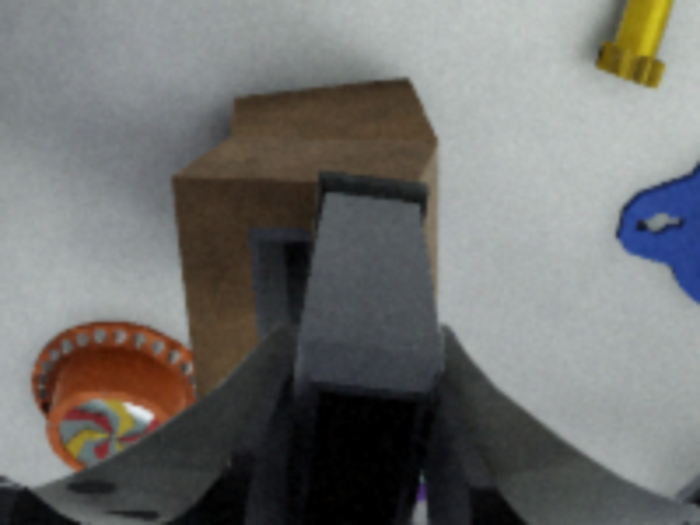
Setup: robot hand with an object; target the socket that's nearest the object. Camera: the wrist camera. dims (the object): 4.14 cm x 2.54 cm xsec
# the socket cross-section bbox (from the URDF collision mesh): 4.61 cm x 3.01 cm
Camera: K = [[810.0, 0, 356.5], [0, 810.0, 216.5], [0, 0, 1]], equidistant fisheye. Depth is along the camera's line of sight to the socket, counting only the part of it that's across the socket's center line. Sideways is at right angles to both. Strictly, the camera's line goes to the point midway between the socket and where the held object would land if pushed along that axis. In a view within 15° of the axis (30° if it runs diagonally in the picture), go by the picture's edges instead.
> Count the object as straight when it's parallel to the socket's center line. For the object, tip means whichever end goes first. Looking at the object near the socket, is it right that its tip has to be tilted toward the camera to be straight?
Yes
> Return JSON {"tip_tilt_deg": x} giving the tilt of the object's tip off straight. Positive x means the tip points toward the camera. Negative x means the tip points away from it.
{"tip_tilt_deg": -6}
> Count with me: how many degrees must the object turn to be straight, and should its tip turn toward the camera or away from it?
6 degrees, toward the camera.
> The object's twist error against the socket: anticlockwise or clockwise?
The twist error is clockwise.
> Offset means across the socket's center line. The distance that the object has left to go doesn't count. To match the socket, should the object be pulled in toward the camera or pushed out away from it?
Pushed out
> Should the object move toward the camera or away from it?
away
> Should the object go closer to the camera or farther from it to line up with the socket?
Farther
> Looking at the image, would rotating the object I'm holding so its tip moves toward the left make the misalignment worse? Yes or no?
Yes
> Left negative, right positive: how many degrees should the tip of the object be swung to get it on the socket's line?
10°
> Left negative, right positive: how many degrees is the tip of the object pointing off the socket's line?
-10°
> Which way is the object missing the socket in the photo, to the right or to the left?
It's missing it to the right.
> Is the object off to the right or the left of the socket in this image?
The right
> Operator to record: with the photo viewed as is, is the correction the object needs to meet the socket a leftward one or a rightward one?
Leftward
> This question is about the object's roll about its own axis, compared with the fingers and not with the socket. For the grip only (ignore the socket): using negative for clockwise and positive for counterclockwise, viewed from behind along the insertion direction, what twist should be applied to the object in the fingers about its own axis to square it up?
7°
